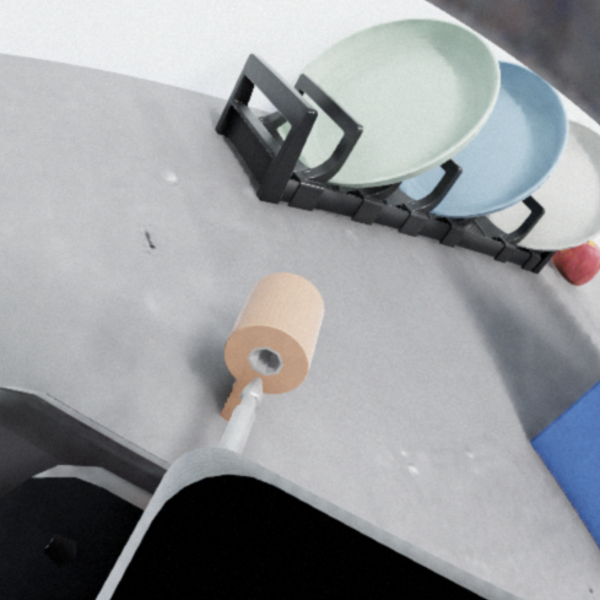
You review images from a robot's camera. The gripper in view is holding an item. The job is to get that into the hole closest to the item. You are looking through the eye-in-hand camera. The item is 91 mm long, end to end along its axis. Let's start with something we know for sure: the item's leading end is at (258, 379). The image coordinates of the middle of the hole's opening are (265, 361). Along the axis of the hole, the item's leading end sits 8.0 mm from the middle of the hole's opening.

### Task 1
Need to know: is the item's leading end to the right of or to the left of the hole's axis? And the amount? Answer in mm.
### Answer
0.2 mm left

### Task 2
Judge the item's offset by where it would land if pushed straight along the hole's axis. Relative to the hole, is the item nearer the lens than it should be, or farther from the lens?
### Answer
Farther

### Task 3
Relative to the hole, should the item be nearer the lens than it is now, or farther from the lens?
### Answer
Nearer

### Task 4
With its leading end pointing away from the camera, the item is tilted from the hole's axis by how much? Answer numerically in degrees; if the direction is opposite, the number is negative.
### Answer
0

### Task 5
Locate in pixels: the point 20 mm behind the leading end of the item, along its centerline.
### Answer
(242, 418)

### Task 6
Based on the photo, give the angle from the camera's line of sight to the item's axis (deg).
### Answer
42

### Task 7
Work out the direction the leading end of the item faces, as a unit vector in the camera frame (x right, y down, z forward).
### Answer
[0.30, -0.62, 0.72]

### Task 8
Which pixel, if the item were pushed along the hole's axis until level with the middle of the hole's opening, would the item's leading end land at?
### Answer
(263, 366)

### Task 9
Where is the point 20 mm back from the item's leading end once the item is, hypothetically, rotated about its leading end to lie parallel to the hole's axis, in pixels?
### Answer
(243, 418)

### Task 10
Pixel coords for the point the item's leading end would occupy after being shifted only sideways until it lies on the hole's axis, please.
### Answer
(260, 375)
